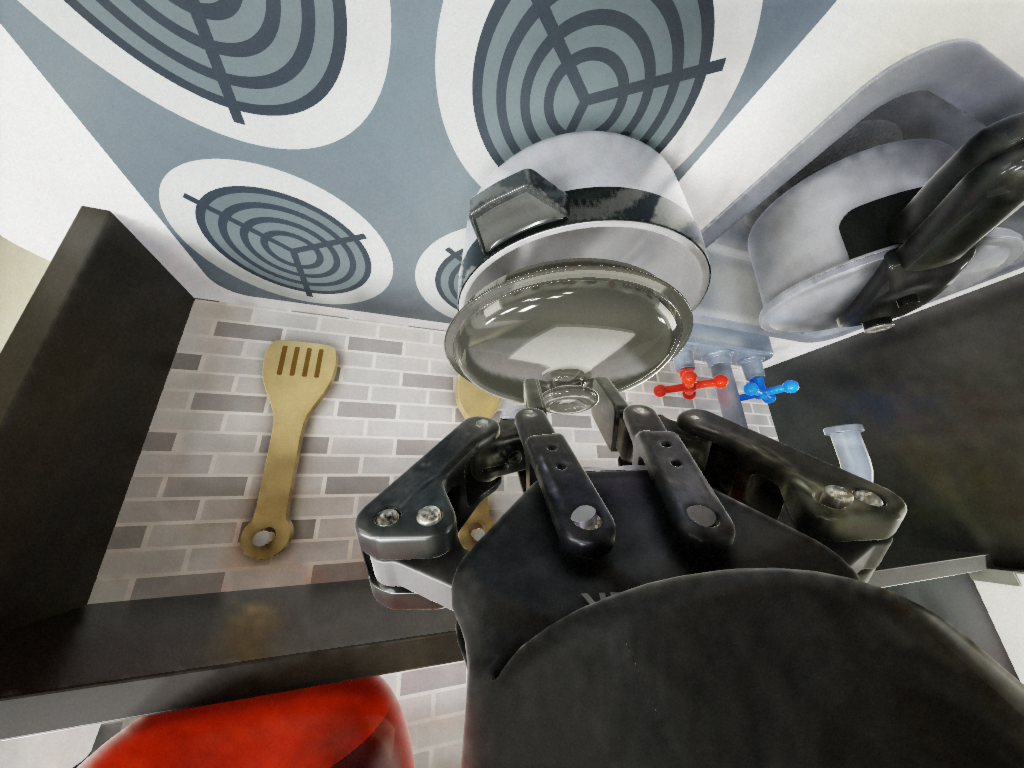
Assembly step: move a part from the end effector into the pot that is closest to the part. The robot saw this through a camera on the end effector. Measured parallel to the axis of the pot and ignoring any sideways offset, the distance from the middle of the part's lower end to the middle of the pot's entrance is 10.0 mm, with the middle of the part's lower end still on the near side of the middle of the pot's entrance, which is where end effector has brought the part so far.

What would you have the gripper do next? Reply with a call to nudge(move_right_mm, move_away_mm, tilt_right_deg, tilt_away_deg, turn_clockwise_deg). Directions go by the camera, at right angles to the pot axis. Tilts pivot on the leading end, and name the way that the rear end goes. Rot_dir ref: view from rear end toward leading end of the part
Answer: nudge(9.0, -4.6, -1, 5, 0)
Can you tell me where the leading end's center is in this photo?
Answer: (561, 337)
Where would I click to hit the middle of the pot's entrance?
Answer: (576, 314)
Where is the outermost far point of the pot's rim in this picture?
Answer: (578, 358)
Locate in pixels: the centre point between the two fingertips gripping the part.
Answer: (565, 394)
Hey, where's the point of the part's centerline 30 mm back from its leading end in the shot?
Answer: (566, 388)
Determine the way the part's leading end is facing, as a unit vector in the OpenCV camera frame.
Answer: [-0.02, -0.91, 0.42]
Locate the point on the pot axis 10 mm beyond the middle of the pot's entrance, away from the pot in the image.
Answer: (578, 331)
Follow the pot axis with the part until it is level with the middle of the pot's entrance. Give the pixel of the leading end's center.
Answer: (560, 321)
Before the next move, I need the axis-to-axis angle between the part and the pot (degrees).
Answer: 5 degrees
